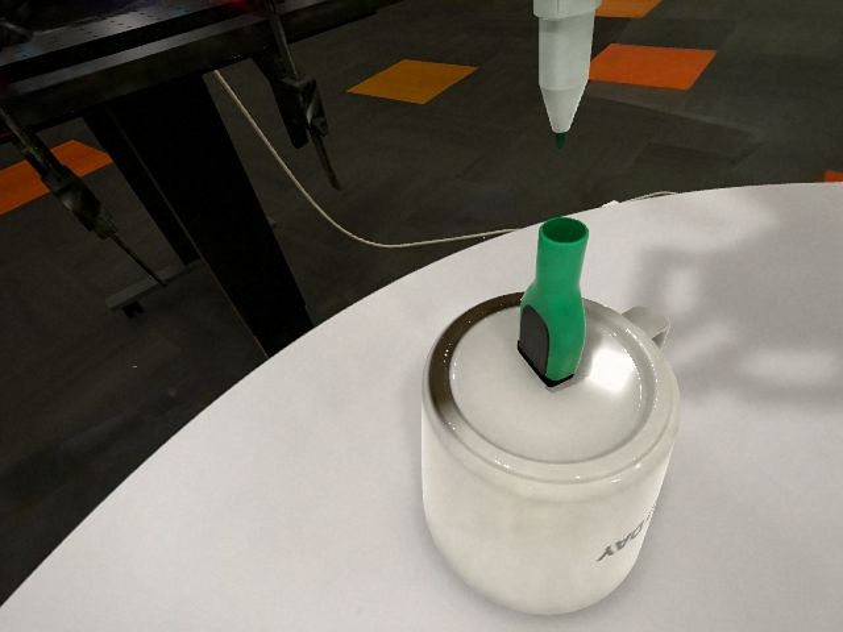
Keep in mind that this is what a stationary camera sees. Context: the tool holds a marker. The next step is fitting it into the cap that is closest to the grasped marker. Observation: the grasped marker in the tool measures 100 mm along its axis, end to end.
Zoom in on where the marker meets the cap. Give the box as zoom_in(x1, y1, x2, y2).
zoom_in(340, 0, 720, 380)
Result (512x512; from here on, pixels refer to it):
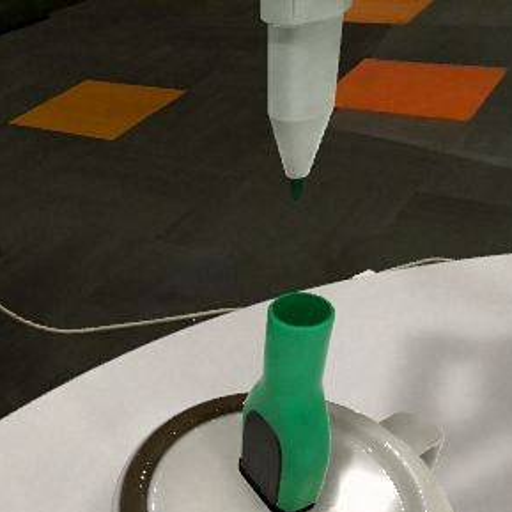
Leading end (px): [295, 206]
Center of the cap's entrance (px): [301, 309]
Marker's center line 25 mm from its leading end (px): [305, 9]
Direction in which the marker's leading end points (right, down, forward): [0.19, 0.65, 0.74]
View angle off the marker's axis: 60°
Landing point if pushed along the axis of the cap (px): [284, 301]
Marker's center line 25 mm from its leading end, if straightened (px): [318, 4]
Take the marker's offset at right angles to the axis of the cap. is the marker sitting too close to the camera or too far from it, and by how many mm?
too far from the camera, 2.2 mm
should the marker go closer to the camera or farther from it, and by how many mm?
closer to the camera, 2.2 mm
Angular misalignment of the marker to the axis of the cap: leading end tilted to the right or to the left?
Right
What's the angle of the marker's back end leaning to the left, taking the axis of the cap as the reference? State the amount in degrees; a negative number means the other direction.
3
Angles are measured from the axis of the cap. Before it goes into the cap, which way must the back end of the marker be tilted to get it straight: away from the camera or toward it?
The back end must be tilted 4° away from the camera.
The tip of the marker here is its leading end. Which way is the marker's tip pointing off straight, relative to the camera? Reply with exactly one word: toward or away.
away
